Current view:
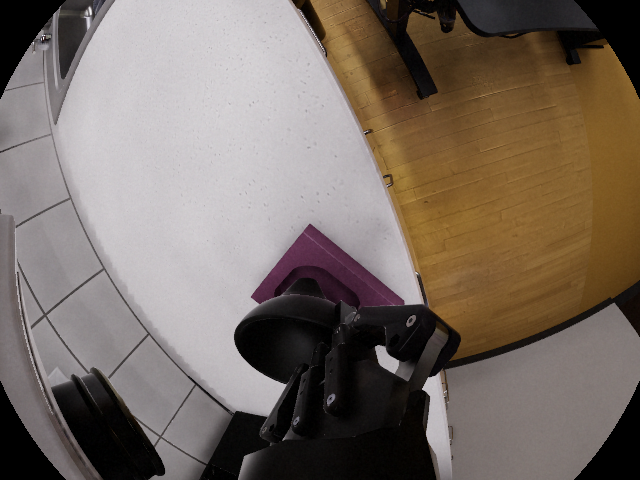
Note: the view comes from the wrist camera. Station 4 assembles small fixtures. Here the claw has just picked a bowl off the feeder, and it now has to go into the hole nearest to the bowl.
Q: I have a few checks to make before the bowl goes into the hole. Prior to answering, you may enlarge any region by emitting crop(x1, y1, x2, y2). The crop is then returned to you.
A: crop(230, 210, 400, 380)
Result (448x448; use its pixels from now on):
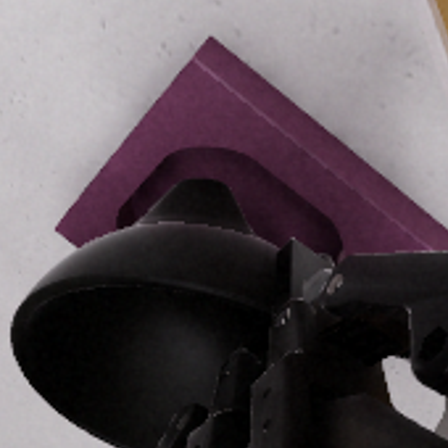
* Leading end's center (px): [219, 265]
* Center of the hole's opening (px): [225, 246]
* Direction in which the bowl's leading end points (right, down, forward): [0.17, -0.50, 0.85]
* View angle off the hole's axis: 44.1°
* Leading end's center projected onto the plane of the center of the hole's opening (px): [224, 252]
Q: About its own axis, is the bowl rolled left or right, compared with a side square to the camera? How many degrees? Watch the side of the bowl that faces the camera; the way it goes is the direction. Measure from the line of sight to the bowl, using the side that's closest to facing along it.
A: 26.9° right
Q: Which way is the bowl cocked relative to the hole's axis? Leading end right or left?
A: Left
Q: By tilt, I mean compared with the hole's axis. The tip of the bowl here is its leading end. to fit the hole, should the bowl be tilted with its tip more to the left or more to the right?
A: right
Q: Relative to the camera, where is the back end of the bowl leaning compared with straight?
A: Away from the camera
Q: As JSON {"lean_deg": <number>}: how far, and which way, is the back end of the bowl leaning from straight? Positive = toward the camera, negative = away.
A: {"lean_deg": -2.6}
